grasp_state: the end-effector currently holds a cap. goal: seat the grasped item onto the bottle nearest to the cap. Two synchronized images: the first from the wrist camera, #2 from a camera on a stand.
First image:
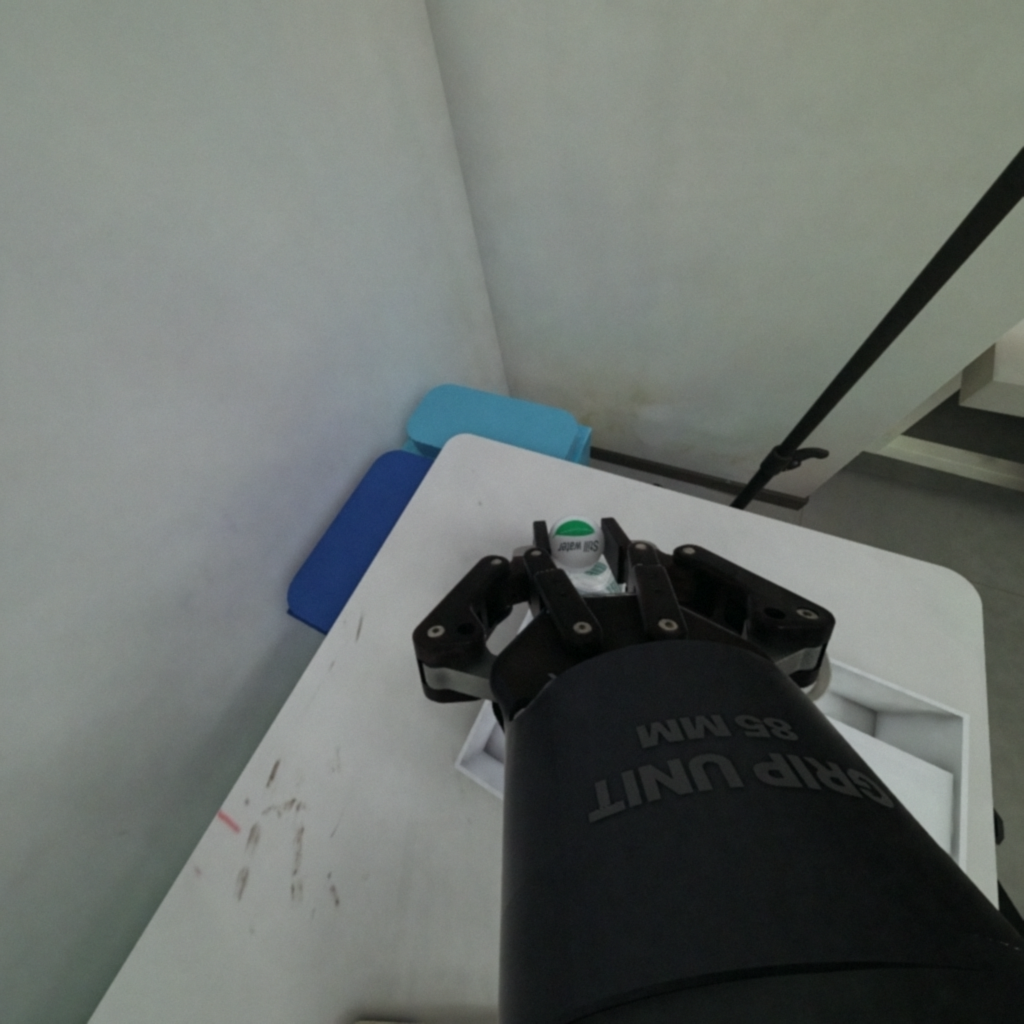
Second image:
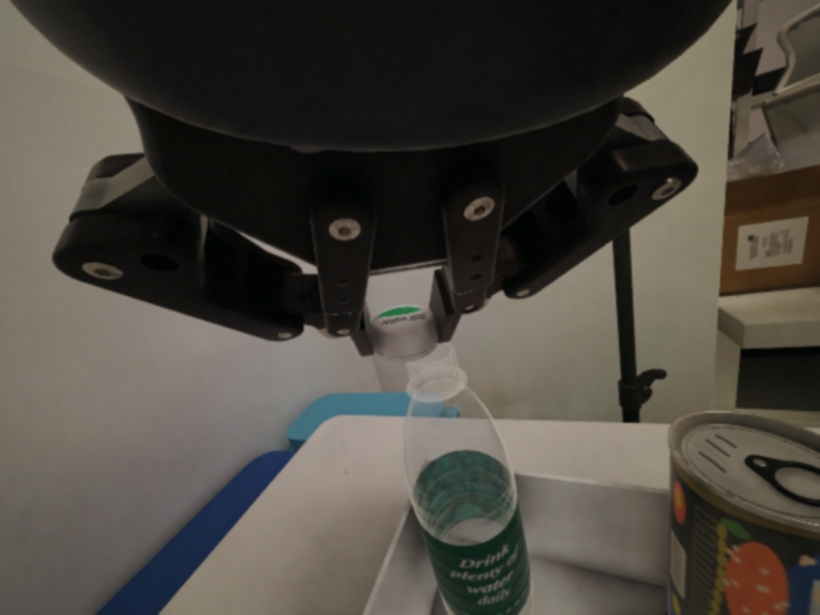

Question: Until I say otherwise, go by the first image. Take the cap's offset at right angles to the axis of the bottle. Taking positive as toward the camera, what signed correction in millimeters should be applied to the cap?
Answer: +4.2 mm
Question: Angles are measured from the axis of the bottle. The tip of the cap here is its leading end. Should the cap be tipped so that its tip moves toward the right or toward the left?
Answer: Its tip should move toward the right.
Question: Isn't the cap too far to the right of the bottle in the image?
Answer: No
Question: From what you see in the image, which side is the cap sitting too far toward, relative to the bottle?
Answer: The left
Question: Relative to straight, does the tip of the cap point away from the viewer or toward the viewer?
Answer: away
